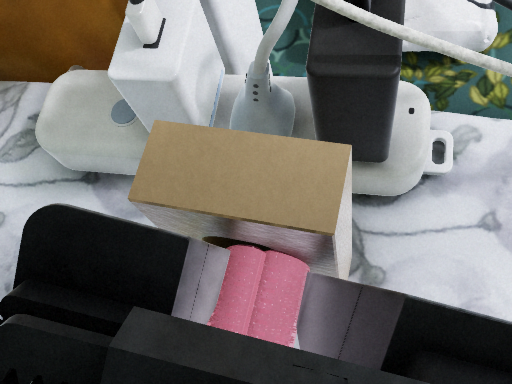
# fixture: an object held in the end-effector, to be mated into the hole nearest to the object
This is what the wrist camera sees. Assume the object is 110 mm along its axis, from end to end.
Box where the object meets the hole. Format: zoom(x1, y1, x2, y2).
zoom(150, 150, 360, 360)
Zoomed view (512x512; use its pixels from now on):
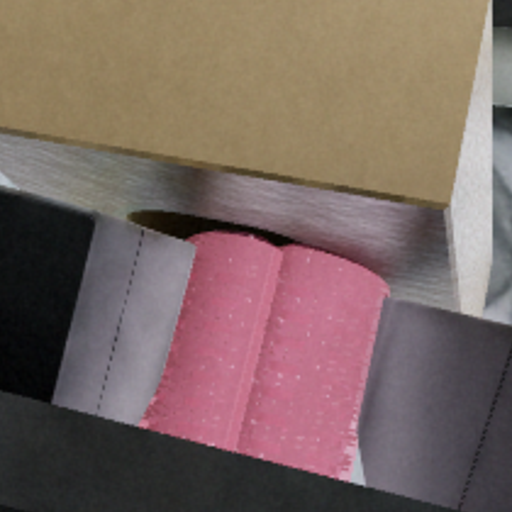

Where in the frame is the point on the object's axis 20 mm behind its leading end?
(252, 413)

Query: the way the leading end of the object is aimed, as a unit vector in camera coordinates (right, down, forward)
[0.24, -0.90, 0.36]

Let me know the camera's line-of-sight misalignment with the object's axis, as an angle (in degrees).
76 deg

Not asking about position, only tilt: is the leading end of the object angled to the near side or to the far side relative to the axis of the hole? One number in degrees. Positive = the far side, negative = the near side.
1

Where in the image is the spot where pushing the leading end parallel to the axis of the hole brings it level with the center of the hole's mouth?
(289, 258)

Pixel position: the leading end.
(288, 262)

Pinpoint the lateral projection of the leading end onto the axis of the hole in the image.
(229, 251)

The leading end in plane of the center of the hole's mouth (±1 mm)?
yes

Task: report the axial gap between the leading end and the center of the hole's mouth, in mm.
1 mm

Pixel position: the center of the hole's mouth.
(230, 247)

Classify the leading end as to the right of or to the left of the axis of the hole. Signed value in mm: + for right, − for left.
8

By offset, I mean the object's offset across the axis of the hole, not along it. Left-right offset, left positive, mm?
-8 mm

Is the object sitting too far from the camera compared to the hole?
No

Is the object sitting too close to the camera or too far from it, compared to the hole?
Too close

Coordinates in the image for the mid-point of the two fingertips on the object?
(293, 302)
